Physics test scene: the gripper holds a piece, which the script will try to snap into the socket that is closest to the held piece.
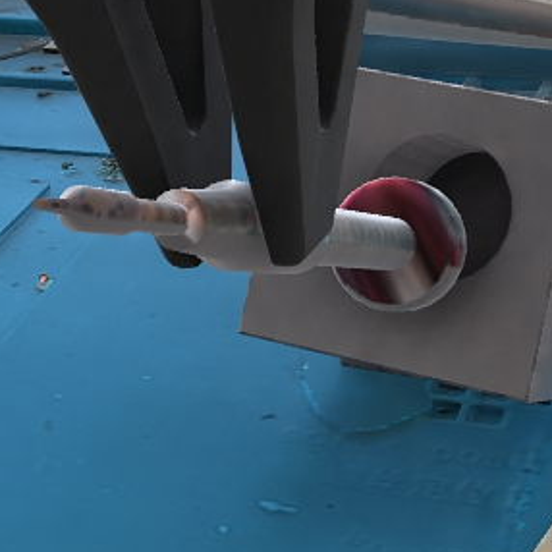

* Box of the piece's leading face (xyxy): [340, 179, 468, 311]
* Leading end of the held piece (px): [403, 245]
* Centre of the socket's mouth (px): [437, 207]
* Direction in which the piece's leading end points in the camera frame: [0.35, 0.07, 0.93]
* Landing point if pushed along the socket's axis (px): [411, 246]

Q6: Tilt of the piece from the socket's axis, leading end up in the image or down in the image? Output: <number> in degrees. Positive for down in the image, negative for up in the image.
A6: -1

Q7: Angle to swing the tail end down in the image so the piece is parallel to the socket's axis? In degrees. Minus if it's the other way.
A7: -1

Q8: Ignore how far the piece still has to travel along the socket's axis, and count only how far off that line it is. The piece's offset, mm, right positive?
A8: -4.1 mm

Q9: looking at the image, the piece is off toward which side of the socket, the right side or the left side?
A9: the left side

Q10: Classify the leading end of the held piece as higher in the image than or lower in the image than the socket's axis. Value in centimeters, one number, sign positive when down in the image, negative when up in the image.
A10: 0.59

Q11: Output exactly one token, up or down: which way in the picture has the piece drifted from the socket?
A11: down
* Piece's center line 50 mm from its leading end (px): [300, 233]
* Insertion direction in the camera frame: [0.36, 0.09, 0.93]
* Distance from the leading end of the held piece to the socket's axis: 0.72 cm
